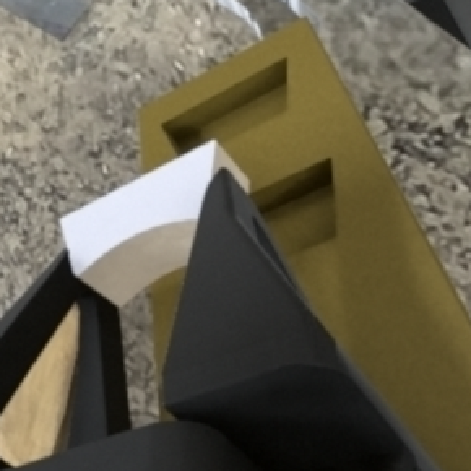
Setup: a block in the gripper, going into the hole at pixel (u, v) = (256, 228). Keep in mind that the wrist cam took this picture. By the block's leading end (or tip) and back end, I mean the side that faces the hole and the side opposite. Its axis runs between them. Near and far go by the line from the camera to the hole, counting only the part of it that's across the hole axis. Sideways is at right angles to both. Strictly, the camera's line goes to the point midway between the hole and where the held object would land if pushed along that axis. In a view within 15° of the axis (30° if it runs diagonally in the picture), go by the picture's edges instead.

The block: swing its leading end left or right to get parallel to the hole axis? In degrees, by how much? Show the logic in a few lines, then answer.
Leading end at (174, 248)
10 mm back along its center line: (153, 229)
If it were straight, that would be at (153, 228)
The difference has a component of 0.4 px left
At about 4.02 px/mm, that's 0.4 / 4.02 = 0.1 mm
Its back end leans asin(0.1 / 10) = 1° that way, so its leading end points right
=> 1° left
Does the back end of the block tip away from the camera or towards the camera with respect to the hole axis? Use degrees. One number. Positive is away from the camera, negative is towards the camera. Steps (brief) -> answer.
If it were straight, the block would be seen about 45° from end-on
It's seen about 45° from end-on
Its back end leans 45 - 45 = 0°
=> 0
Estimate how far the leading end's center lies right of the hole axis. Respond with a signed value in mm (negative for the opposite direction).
-19.5
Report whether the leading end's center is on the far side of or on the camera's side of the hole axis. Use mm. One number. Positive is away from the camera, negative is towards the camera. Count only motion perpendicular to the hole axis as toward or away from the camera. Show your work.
Leading end at (174, 248), hole at (256, 228)
Gap along the axis ≈ 18.1 mm
Pushed straight in, it lands at (209, 280)
Its miss has a component of 3.8 px towards the camera
Scale that way ≈ 2.85 px/mm
Offset = 3.8 / 2.85 = 1.3 mm
=> -1.3
